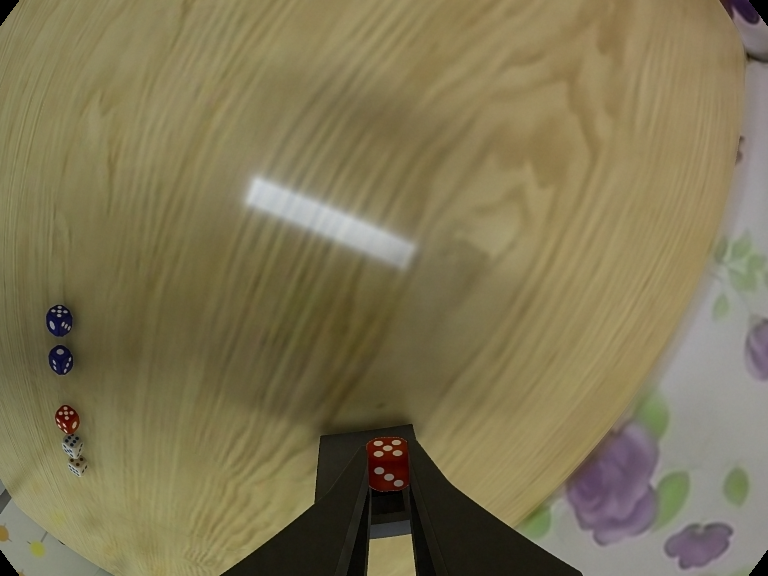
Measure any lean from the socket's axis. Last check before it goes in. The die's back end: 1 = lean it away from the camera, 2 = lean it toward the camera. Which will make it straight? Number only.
2
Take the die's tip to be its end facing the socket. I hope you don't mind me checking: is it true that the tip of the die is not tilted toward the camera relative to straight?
No
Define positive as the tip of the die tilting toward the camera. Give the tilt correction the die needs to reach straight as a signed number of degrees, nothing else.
-9.8
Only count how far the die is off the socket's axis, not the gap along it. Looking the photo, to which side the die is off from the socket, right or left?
Right
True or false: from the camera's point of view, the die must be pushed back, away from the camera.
True
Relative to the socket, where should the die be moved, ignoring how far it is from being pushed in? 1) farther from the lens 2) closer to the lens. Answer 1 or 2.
1
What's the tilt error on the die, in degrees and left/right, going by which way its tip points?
6.7° left
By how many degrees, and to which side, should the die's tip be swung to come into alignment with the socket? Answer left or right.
6.7 degrees, right
